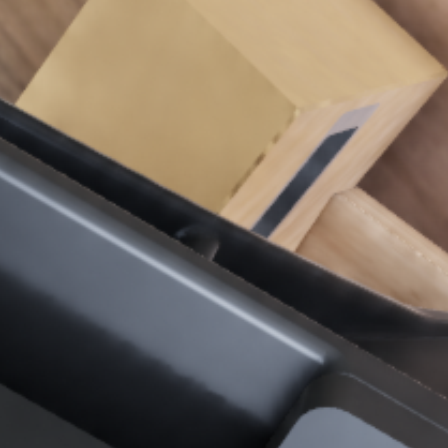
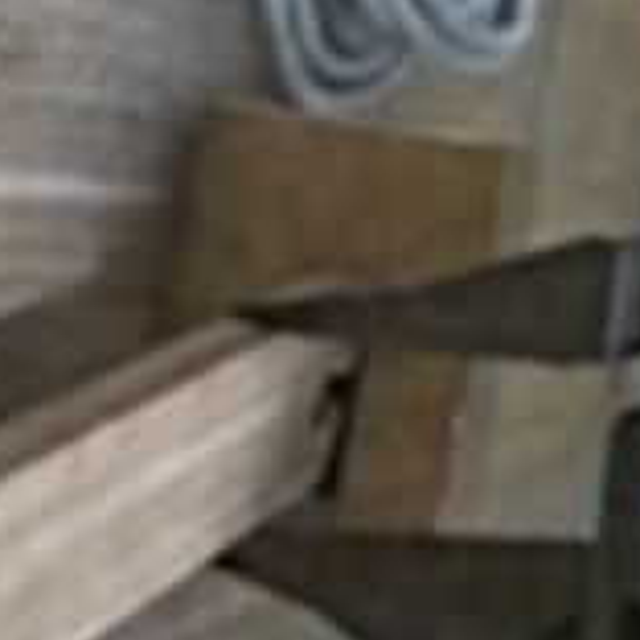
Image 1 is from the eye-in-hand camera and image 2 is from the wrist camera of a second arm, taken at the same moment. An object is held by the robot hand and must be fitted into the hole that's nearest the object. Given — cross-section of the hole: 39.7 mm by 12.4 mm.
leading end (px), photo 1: (276, 288)
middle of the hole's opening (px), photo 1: (268, 223)
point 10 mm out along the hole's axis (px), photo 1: (313, 269)
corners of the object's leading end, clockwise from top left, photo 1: (333, 190), (355, 183), (224, 378), (195, 394)
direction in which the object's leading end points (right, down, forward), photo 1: [-0.79, -0.58, 0.21]
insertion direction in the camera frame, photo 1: [-0.71, -0.68, 0.21]
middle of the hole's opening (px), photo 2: (321, 403)
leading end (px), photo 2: (321, 374)
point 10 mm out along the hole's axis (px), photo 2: (306, 409)
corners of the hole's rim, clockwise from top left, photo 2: (311, 296), (374, 305), (332, 512), (269, 503)
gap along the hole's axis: 8 mm
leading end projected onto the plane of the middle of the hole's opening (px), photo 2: (333, 371)
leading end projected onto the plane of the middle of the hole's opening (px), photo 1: (242, 253)
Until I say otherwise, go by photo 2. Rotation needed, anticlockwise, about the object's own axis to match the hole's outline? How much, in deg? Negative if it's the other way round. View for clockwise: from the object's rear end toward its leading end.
7
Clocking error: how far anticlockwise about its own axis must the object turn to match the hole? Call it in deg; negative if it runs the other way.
7
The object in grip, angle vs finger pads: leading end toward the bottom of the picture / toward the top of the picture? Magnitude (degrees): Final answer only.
up, 1°
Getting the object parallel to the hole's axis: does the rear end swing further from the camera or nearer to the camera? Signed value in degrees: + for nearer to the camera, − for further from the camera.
5
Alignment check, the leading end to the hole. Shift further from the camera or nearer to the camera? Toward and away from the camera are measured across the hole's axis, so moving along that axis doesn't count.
further
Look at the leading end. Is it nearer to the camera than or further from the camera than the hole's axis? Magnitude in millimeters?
nearer, 4 mm
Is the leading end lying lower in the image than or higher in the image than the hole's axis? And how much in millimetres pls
higher, 5 mm
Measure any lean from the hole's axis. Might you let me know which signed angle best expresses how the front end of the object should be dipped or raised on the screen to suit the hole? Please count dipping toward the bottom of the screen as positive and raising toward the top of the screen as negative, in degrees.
+5°
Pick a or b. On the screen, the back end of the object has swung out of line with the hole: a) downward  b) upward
a
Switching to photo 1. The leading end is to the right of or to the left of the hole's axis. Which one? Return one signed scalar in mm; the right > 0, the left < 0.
-6
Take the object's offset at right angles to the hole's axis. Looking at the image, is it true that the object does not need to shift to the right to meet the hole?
No
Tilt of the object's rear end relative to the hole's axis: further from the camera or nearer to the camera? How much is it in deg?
nearer, 1°
